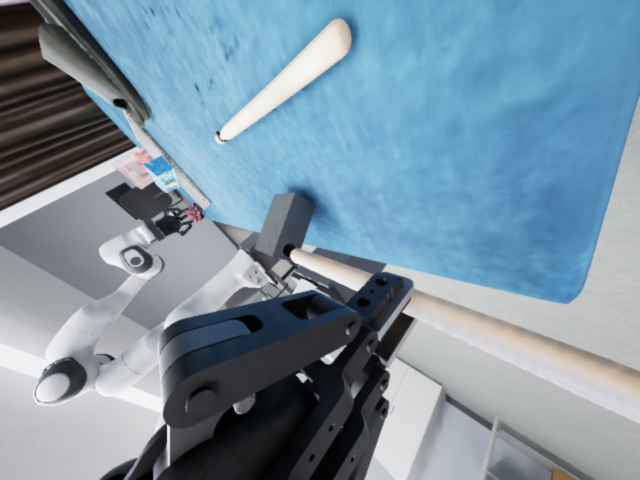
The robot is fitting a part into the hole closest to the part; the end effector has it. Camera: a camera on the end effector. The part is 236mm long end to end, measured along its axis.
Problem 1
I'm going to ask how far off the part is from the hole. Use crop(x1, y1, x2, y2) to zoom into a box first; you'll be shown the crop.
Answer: crop(250, 210, 350, 310)
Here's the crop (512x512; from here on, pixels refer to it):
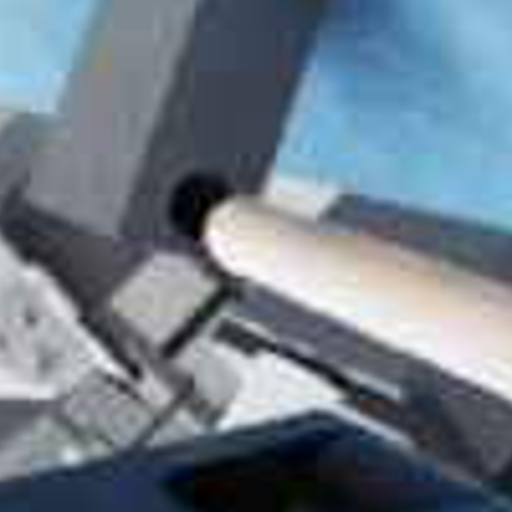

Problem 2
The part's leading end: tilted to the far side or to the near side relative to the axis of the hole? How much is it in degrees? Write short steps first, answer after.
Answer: Leading end at (228, 226)
50 mm back along its center line: (388, 292)
If it were straight, that would be at (391, 283)
The difference has a component of 0.6 px to the near side
At about 4.29 px/mm, that's 0.6 / 4.29 = 0.1 mm
Its back end leans asin(0.1 / 50) = 0° that way
Answer: 0 degrees

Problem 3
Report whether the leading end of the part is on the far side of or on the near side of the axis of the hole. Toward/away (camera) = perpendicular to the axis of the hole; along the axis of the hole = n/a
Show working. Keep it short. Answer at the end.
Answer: Leading end at (228, 226), hole at (201, 205)
Gap along the axis ≈ 19.7 mm
Pushed straight in, it lands at (179, 209)
Its miss has a component of 18.8 px to the near side
Scale that way ≈ 3.87 px/mm
Offset = 18.8 / 3.87 = 4.9 mm
Answer: Near side
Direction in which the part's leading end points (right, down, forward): [-0.63, -0.16, 0.76]
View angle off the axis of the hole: 33 degrees
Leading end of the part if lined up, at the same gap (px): (251, 221)
